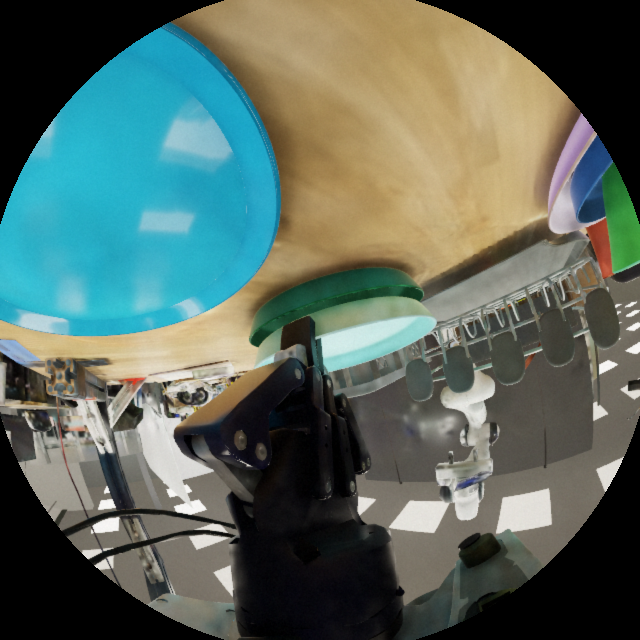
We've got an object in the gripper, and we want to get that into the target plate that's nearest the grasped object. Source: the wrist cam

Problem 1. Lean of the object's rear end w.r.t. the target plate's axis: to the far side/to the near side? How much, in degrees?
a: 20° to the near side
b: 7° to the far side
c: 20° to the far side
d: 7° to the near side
d
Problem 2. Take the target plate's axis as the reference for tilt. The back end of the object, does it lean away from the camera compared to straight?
No
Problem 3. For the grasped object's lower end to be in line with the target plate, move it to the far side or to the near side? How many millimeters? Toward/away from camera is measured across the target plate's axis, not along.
Can't tell exactly from this view: probably between 17 mm to the near side and 5 mm to the far side. A closer look or another angle would help.
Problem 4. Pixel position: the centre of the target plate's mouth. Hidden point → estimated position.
(338, 324)
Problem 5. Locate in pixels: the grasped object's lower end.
(342, 335)
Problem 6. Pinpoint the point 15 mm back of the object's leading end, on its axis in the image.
(345, 349)
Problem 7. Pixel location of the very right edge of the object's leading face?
(417, 312)
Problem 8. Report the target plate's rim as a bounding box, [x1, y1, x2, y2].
[251, 286, 421, 348]
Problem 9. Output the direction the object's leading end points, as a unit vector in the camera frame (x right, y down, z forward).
[-0.23, -0.91, 0.35]
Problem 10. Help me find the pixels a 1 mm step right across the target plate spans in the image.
1.0
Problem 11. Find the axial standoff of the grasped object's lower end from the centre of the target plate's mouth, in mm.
12
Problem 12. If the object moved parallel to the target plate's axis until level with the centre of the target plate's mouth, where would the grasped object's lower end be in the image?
(338, 324)
